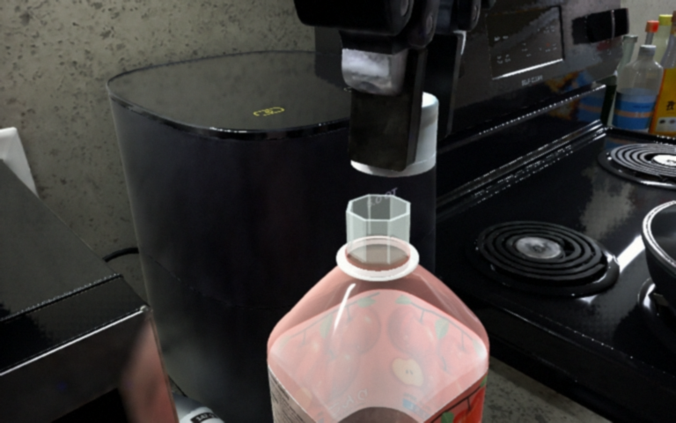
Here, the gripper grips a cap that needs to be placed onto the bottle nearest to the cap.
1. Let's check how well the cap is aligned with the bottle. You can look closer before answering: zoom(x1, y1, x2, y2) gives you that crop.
zoom(330, 130, 480, 280)
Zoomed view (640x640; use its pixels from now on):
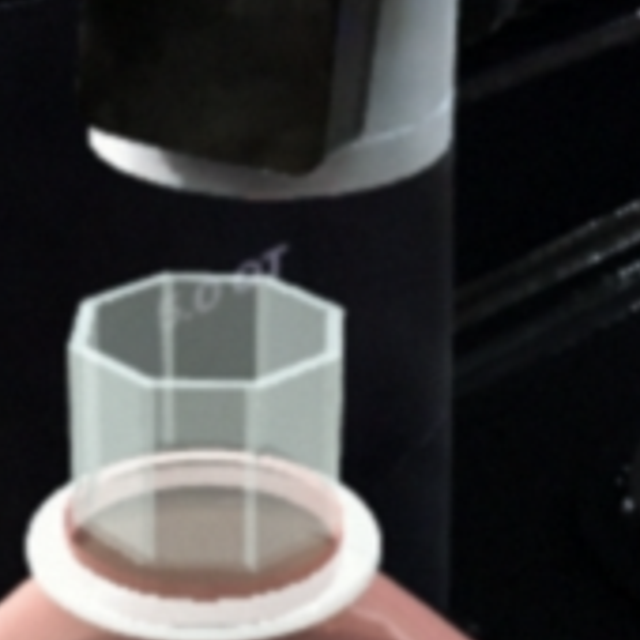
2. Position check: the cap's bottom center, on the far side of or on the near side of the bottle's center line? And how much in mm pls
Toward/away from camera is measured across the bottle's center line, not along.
far side, 2 mm
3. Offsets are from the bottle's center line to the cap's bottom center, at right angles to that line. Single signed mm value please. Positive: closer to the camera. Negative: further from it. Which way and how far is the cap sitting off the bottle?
-2
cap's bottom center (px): [268, 133]
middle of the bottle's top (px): [209, 327]
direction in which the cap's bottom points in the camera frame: [0.02, 0.90, 0.44]
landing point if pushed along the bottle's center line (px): [265, 318]
